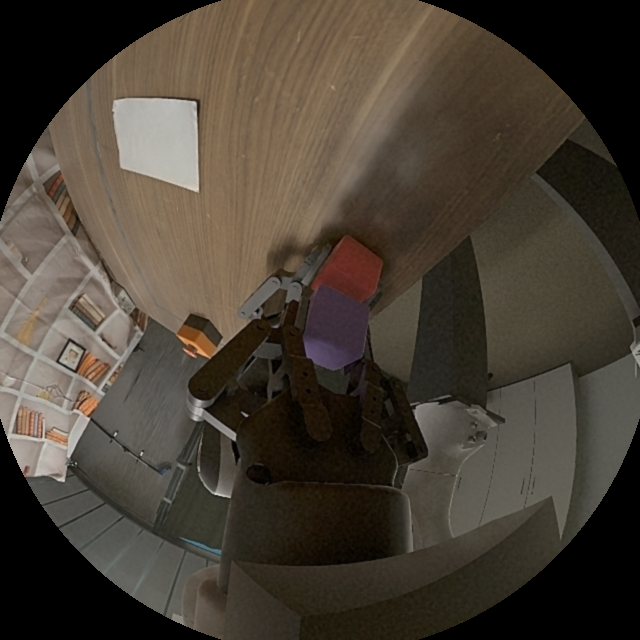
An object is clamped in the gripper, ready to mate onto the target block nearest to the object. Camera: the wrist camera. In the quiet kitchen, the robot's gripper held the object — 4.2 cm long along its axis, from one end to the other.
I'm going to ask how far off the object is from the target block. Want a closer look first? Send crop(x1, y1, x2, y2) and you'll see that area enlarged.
crop(270, 230, 430, 390)
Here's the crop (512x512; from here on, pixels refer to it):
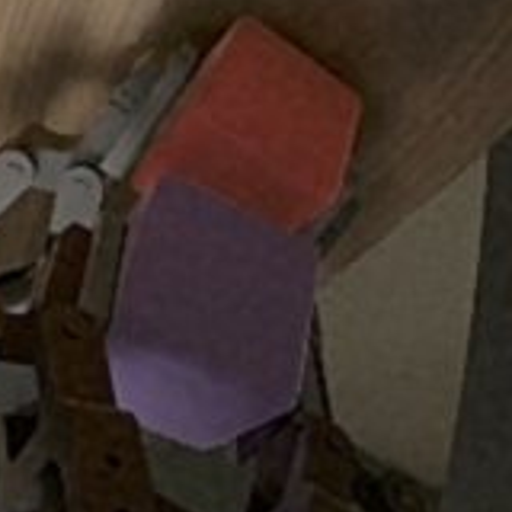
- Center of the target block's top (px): (226, 195)
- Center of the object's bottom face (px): (206, 246)
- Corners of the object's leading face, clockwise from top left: (166, 163), (324, 244), (237, 311), (101, 248)
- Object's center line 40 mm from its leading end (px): (167, 395)
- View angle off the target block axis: 50 degrees
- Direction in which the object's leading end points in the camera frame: [0.24, -0.82, 0.51]
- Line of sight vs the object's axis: 55 degrees
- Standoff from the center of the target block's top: 17.3 mm
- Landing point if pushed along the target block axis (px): (227, 195)
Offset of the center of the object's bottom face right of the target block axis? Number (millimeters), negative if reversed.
0.1
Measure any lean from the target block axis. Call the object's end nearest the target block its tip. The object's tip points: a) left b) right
a
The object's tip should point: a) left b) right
b
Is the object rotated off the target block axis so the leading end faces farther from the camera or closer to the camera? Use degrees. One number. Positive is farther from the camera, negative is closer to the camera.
0
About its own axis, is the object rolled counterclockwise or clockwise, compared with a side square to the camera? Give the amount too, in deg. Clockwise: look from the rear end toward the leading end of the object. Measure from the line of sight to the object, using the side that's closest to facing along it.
Clockwise, 19 degrees
